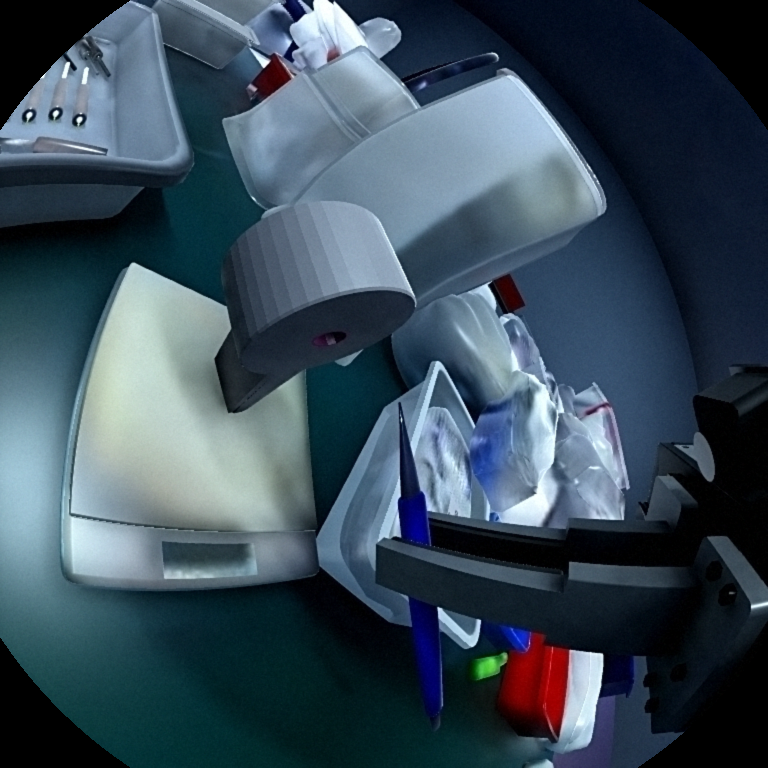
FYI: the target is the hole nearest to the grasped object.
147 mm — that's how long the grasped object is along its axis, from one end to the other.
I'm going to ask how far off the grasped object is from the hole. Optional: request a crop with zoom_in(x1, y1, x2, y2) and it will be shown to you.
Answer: zoom_in(230, 290, 530, 590)
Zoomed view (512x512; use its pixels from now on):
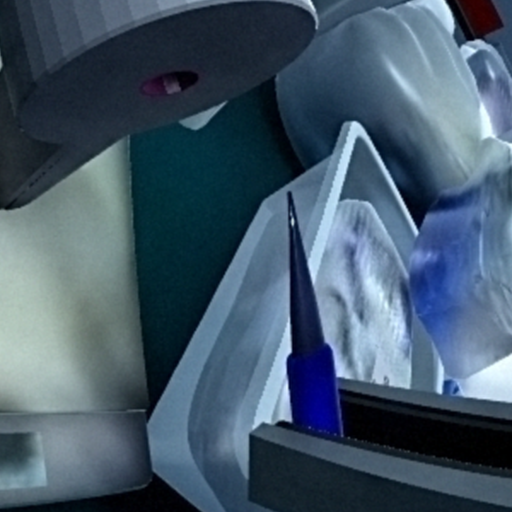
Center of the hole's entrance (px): [171, 83]
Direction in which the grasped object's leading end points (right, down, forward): [-0.13, -0.99, 0.03]
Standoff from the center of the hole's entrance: 20.9 mm
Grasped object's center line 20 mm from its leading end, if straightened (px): [336, 313]
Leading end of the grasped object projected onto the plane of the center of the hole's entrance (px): [241, 66]
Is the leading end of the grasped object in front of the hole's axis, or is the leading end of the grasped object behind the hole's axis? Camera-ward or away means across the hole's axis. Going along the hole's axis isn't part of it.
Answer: Behind
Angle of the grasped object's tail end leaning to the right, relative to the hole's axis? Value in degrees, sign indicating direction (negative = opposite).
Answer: -13
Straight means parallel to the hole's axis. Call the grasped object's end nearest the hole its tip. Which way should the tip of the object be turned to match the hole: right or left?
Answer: Left
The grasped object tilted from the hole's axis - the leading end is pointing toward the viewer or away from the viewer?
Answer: Toward
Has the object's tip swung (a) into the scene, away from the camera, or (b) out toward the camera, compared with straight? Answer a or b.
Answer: b
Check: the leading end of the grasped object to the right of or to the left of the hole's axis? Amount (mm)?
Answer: Right, 10.8 mm
